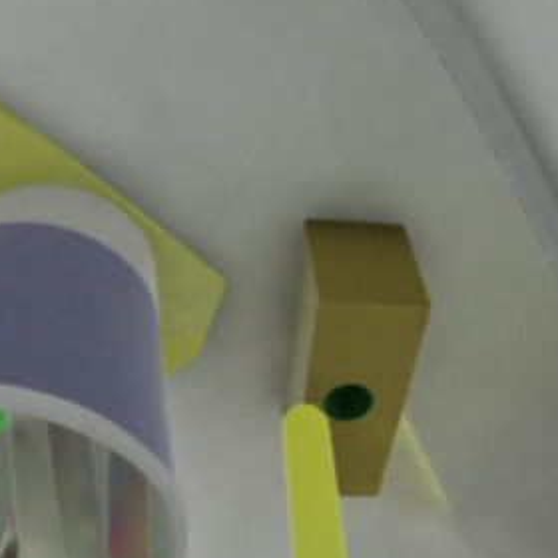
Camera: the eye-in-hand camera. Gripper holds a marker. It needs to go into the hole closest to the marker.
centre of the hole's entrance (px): (348, 403)
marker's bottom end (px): (303, 414)
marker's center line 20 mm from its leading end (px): (310, 480)
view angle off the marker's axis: 46°
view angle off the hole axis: 46°
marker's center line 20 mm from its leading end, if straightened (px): (310, 480)
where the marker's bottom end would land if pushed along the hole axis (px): (296, 355)
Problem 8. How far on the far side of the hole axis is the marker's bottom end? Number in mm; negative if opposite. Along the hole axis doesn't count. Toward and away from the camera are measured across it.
-20
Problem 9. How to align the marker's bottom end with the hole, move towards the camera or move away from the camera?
away
